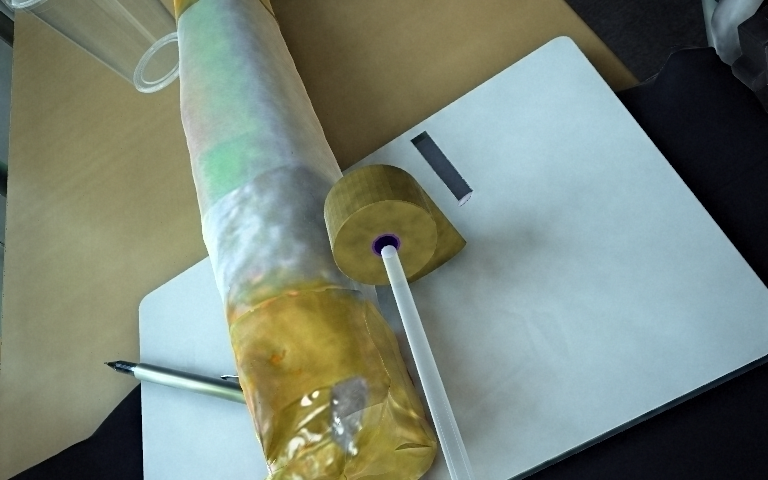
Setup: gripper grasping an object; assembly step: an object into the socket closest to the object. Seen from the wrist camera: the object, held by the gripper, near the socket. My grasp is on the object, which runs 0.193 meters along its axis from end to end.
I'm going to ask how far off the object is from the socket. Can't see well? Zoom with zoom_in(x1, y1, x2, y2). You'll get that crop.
zoom_in(340, 210, 460, 330)
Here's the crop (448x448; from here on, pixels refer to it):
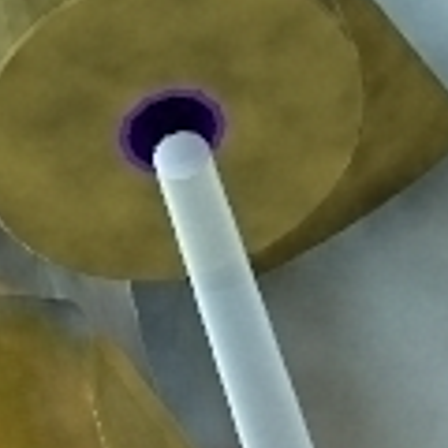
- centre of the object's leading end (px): (181, 156)
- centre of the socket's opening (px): (172, 132)
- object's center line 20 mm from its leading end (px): (217, 264)
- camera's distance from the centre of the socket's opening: 28.2 cm
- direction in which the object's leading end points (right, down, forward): [-0.17, -0.51, 0.84]
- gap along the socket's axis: 8 mm
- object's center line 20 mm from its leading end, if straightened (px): (223, 283)
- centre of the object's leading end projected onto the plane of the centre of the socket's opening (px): (165, 106)
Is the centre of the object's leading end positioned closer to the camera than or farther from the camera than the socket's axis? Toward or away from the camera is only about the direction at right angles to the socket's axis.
closer
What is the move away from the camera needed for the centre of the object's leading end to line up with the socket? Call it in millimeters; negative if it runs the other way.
4
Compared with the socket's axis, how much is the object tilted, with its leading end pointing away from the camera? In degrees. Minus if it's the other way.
7
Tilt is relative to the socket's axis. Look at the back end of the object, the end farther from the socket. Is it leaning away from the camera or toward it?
Toward it
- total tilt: 7°
